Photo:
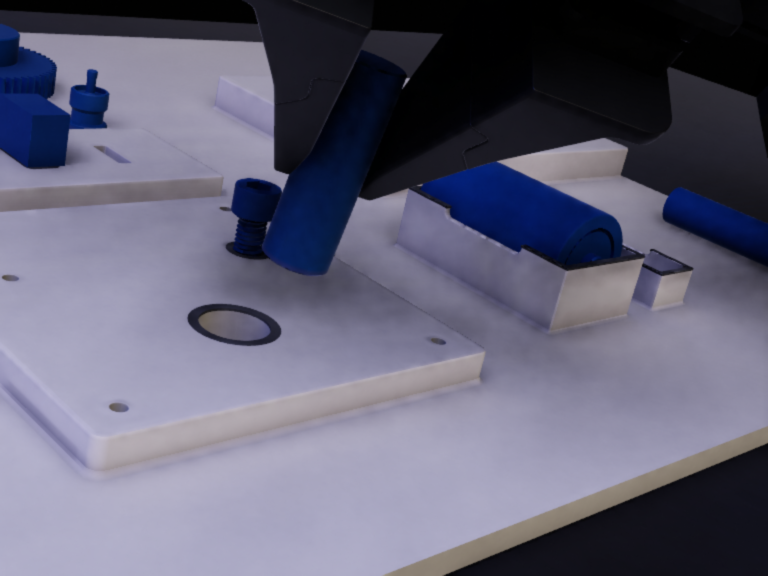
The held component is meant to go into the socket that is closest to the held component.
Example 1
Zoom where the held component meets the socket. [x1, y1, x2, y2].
[0, 0, 470, 470]
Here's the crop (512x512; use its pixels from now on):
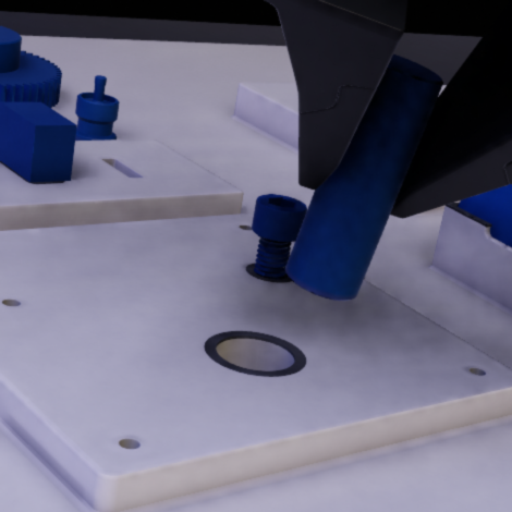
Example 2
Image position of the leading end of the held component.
[320, 283]
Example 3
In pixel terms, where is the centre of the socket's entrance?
[255, 353]
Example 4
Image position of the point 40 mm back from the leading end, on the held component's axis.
[389, 108]
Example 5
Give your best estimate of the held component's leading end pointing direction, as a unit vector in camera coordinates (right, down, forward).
[-0.37, 0.87, 0.33]
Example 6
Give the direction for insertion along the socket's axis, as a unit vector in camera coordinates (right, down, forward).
[-0.21, 0.91, 0.37]
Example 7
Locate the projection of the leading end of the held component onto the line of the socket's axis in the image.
[270, 272]
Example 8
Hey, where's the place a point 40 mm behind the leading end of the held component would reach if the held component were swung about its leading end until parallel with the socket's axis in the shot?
[356, 99]
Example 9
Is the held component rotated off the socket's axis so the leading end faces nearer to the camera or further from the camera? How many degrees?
nearer, 1°
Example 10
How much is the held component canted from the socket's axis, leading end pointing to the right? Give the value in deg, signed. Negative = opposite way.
-10
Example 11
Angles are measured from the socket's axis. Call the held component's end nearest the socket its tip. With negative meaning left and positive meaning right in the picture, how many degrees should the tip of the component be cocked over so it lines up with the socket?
10°
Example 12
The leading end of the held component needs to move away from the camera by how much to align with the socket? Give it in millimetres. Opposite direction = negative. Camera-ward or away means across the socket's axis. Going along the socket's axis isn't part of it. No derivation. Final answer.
1
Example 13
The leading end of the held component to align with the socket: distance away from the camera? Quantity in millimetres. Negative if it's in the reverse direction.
1
